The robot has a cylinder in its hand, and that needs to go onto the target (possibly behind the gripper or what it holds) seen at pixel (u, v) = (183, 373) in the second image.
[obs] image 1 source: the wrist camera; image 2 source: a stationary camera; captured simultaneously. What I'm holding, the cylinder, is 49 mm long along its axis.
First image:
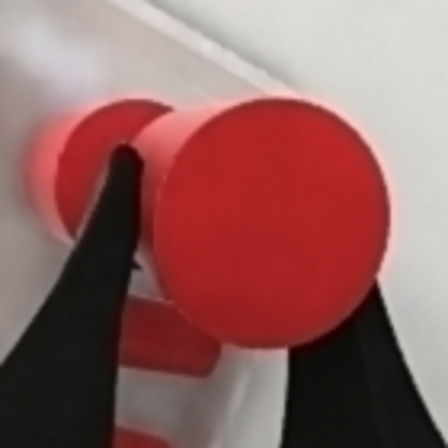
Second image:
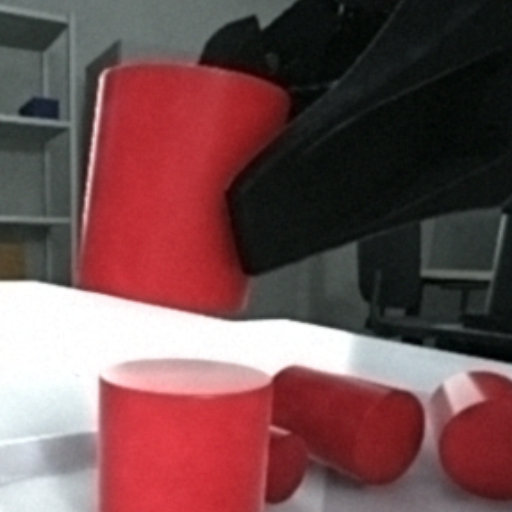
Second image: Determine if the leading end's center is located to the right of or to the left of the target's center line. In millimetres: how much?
Left, 7.0 mm
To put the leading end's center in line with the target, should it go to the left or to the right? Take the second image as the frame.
Right
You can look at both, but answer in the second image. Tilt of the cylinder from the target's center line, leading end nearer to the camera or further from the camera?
Further
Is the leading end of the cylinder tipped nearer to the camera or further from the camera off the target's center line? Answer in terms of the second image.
Further
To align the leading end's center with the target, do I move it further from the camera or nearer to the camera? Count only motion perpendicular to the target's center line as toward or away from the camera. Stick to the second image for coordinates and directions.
Nearer
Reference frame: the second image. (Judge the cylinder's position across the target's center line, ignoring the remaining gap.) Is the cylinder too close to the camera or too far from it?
Too far
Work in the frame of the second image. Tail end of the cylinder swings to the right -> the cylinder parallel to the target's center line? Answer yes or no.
No
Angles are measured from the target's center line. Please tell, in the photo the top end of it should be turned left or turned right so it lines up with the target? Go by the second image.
left
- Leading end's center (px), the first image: (206, 199)
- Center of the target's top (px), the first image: (141, 186)
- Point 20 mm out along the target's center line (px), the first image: (167, 190)
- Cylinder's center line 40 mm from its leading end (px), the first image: (261, 221)
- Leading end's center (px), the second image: (159, 294)
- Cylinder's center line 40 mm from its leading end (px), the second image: (187, 131)
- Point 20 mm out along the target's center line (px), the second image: (187, 295)
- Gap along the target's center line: 19.6 mm
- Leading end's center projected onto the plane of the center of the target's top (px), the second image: (157, 366)
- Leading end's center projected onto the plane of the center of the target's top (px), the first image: (177, 194)
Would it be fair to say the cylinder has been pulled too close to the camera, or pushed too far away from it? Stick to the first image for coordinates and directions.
pushed
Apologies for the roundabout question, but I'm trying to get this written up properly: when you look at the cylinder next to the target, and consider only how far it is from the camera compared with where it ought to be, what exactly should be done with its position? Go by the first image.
Move it closer to the camera
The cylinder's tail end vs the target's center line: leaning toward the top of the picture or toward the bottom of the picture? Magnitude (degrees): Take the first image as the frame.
Down, 3°
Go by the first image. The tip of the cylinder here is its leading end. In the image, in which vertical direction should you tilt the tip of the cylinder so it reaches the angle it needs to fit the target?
Down
